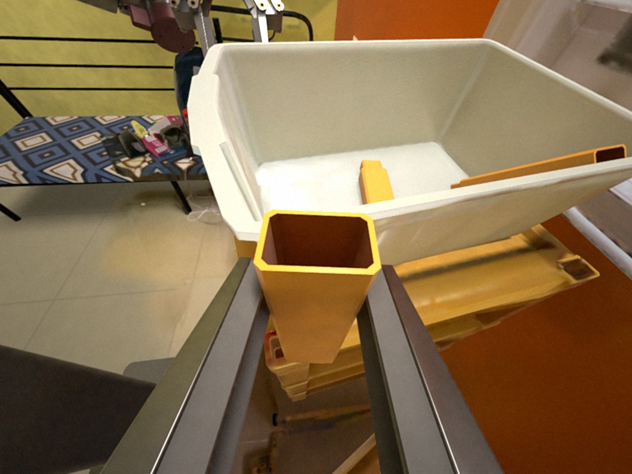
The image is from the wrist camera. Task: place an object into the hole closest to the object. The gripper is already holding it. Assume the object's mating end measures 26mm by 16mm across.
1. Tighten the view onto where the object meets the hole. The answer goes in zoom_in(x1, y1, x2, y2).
zoom_in(210, 250, 370, 410)
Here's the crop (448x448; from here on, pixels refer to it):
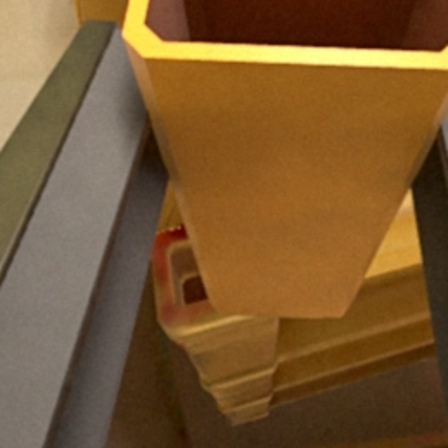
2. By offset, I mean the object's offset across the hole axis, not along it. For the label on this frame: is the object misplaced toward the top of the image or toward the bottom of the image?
Bottom
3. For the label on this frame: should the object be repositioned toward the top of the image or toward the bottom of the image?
Top
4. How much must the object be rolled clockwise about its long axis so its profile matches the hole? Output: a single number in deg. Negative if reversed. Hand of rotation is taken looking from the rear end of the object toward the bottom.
-16
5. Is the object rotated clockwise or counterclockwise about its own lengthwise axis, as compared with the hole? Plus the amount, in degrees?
16° clockwise
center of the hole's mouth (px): (218, 262)
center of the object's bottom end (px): (280, 284)
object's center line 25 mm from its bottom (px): (281, 260)
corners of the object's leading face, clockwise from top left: (234, 251), (327, 254), (327, 318), (230, 315)
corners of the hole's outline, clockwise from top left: (165, 243), (258, 219), (272, 282), (173, 309)
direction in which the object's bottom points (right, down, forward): [-0.04, 0.62, 0.78]
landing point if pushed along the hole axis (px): (279, 285)
